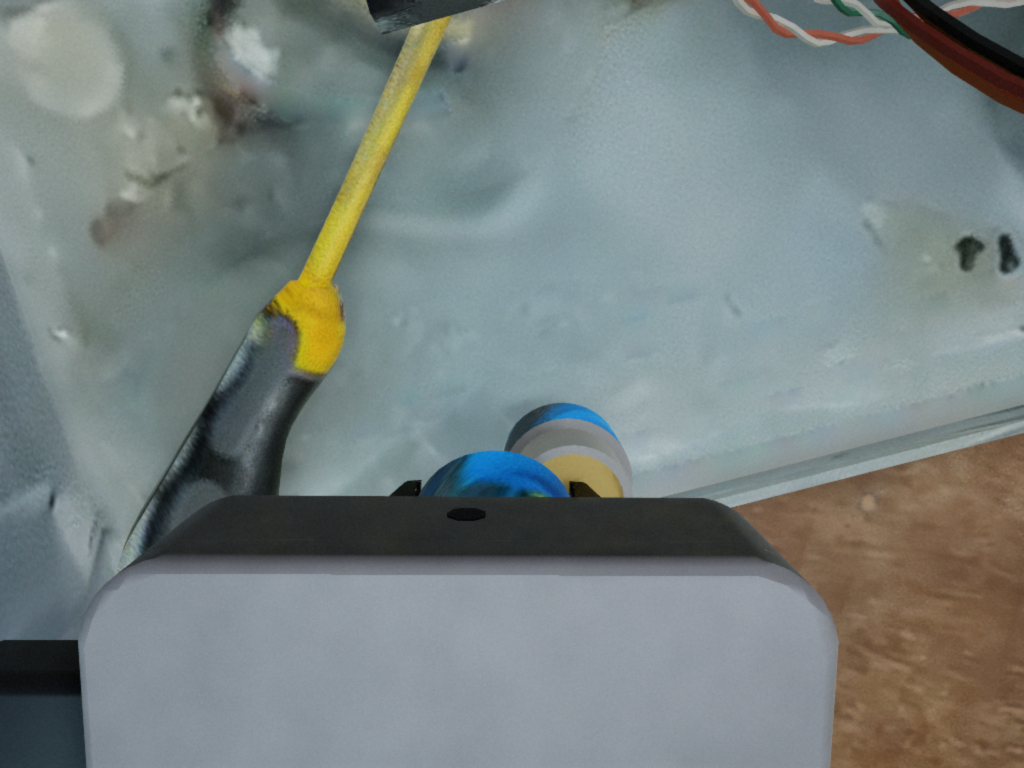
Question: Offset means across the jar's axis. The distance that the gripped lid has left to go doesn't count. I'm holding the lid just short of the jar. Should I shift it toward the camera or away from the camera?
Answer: I should shift it away from the camera.
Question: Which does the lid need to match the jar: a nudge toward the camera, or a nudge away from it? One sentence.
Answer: It needs a nudge away from the camera.
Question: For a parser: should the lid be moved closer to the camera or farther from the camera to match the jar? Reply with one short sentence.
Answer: It should be moved farther from the camera.
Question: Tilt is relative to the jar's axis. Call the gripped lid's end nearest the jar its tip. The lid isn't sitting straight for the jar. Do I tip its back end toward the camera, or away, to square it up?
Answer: Toward
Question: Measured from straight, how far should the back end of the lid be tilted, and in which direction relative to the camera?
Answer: 12°, toward the camera
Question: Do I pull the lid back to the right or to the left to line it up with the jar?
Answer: right
